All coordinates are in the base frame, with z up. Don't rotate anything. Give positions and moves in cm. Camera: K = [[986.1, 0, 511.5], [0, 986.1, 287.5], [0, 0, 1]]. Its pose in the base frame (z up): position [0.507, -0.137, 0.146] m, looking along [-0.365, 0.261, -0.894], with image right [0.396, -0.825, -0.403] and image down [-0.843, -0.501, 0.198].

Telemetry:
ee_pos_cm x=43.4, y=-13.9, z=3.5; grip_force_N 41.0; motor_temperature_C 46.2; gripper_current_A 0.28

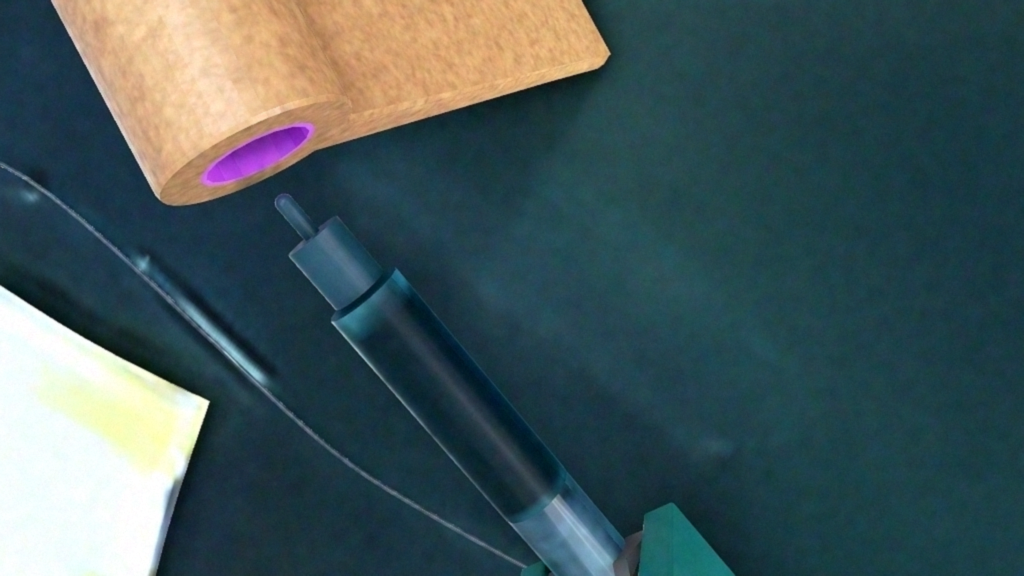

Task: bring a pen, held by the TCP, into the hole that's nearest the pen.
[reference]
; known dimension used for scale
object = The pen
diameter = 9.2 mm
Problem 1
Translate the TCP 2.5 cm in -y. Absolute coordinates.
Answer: x=43.4, y=-16.4, z=3.5
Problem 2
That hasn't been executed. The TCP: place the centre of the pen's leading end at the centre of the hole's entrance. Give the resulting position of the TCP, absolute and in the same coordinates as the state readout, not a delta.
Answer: x=43.7, y=-13.6, z=3.7
